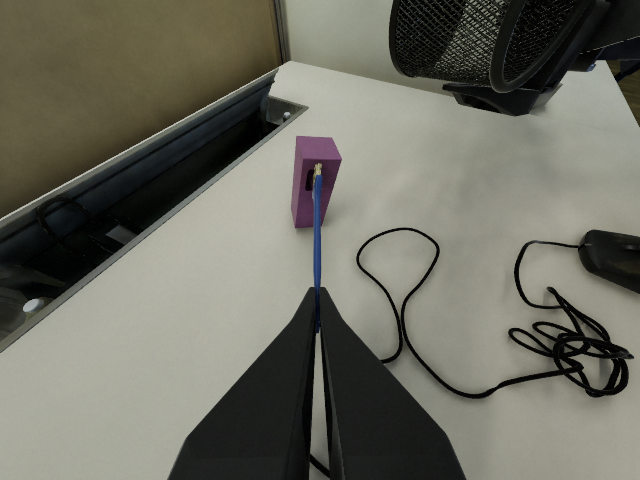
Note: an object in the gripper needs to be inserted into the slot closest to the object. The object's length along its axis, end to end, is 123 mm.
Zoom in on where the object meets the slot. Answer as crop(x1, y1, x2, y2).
crop(260, 140, 390, 270)
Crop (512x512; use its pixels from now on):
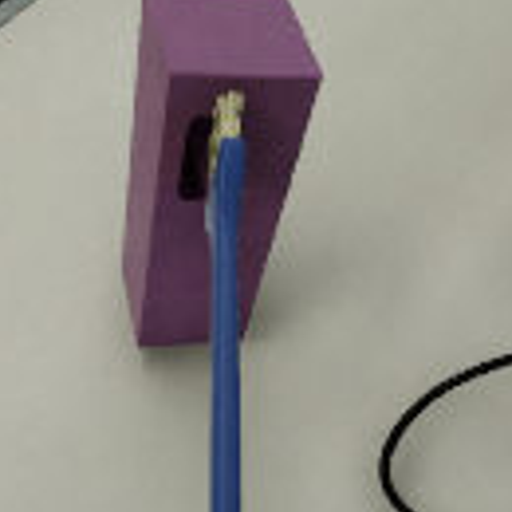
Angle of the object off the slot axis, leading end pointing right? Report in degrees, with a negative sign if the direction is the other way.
12
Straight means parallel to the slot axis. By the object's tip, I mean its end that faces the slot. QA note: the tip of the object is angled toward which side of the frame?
Right
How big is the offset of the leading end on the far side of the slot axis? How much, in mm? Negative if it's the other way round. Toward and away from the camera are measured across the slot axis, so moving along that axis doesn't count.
-8.4
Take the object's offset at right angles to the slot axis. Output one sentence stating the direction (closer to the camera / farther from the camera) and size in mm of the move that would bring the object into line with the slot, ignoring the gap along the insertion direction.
Move it 8.4 mm farther from the camera.
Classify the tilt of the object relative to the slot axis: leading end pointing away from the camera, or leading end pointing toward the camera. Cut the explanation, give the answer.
away
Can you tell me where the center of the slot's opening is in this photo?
(199, 160)
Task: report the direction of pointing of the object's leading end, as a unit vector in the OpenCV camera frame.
[-0.01, -0.85, 0.53]
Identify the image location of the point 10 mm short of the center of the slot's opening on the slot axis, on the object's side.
(208, 191)
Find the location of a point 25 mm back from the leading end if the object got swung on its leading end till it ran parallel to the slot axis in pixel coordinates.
(252, 207)
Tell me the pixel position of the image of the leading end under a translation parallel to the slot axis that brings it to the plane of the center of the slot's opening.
(223, 120)
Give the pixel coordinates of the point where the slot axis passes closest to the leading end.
(200, 164)
